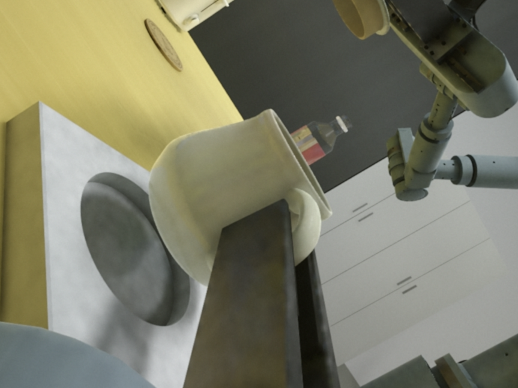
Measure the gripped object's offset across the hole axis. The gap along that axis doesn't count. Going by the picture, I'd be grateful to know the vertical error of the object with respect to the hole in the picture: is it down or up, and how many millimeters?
Down, 4.4 mm
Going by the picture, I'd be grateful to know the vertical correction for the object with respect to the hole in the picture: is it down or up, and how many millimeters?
Up, 4.4 mm
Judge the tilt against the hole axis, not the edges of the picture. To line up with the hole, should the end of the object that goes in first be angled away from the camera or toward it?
toward
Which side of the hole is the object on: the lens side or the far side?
the far side
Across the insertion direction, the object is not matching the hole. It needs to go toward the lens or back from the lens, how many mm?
Toward the lens, 12.1 mm.
